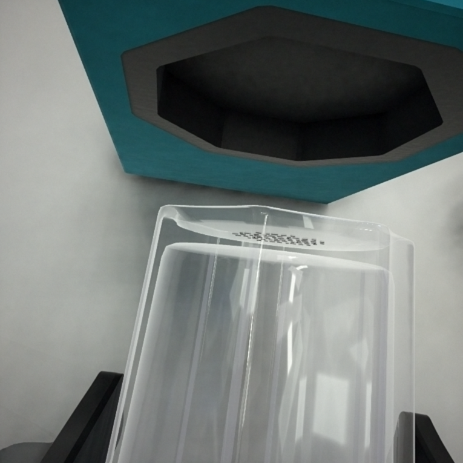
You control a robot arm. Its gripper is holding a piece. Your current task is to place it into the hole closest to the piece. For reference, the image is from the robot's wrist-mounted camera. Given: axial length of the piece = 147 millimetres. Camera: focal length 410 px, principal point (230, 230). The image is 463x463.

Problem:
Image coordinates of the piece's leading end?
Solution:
(278, 228)
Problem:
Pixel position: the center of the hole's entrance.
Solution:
(289, 119)
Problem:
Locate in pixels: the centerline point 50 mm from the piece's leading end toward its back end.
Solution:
(258, 415)
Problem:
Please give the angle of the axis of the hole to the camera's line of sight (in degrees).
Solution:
68°
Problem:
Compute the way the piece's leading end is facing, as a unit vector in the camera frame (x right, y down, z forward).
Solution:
[0.12, -0.99, 0.10]
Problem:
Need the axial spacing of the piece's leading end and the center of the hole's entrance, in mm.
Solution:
28 mm
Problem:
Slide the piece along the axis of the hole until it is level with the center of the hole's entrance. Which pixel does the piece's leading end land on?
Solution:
(289, 129)
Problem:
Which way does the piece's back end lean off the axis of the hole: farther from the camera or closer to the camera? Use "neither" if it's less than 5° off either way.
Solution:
neither
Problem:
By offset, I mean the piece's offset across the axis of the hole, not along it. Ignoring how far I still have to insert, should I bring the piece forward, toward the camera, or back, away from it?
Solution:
I should bring it forward.
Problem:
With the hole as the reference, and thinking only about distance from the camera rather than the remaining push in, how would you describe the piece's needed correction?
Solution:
Closer to the camera
